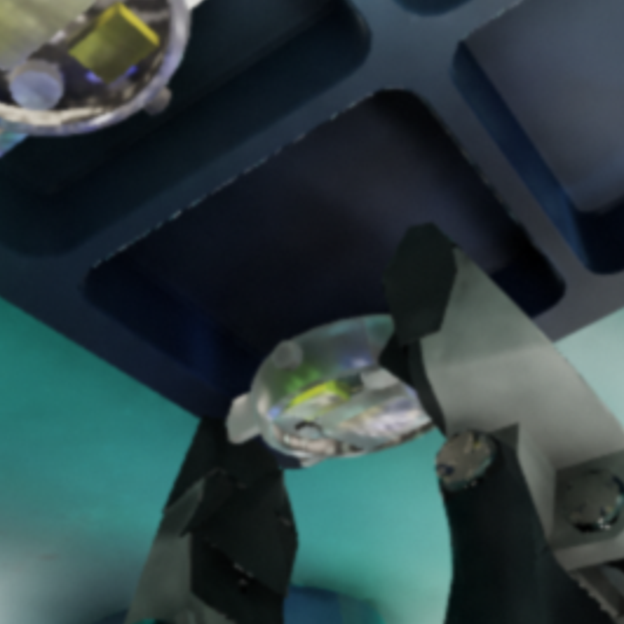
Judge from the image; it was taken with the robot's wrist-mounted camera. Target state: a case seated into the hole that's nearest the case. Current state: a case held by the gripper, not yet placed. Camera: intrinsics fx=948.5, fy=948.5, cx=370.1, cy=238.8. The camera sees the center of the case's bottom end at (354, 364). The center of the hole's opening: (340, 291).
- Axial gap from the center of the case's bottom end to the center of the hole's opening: 4.3 mm
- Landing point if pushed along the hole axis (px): (350, 345)
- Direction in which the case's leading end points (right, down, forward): [-0.20, -0.80, 0.56]

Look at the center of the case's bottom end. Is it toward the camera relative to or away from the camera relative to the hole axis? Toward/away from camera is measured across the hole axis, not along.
Away

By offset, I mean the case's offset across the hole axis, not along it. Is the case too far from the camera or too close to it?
Too far from the camera, by 15.2 mm.
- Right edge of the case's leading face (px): (454, 342)
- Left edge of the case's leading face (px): (254, 387)
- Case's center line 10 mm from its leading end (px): (365, 416)
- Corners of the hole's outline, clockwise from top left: (64, 286), (404, 74), (574, 295), (296, 439)

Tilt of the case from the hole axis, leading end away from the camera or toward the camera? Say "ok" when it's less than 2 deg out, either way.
Toward

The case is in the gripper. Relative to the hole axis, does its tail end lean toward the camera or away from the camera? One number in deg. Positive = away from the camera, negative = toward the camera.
9
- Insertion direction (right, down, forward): [-0.19, -0.71, 0.68]
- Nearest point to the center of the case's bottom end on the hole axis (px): (345, 310)
